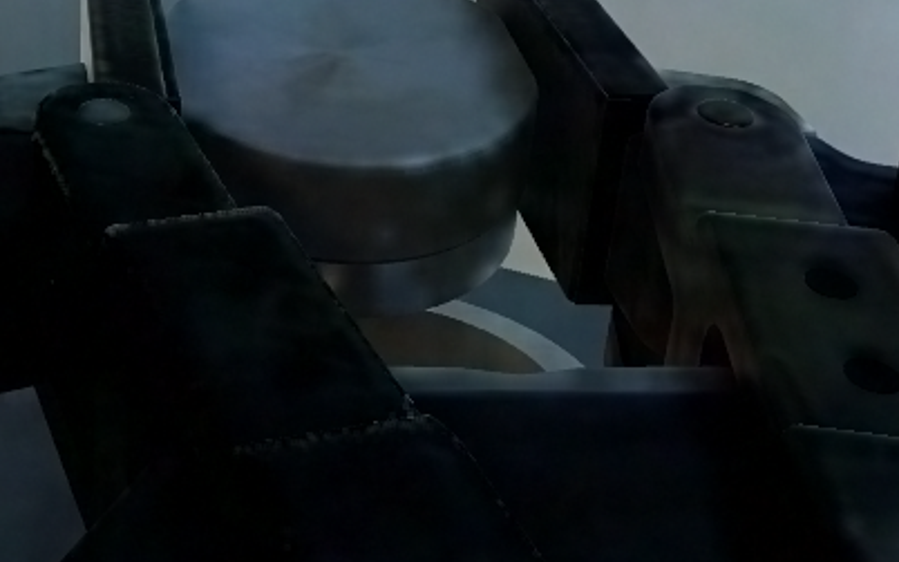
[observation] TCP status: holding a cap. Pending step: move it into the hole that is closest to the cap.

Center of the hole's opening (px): [371, 381]
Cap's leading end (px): [329, 198]
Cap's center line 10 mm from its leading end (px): [334, 118]
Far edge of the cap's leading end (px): [338, 102]
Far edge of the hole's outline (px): [374, 300]
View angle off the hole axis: 62°
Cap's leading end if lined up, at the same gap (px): [384, 192]
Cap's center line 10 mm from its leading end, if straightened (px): [334, 107]
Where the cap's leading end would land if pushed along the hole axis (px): [317, 389]
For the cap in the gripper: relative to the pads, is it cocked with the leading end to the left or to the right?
Right
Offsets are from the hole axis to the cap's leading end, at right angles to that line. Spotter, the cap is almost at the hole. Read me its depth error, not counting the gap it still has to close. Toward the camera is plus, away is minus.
+3.4 mm
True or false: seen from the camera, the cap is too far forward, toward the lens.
True
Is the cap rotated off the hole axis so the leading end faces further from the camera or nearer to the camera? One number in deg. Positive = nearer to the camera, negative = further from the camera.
-14
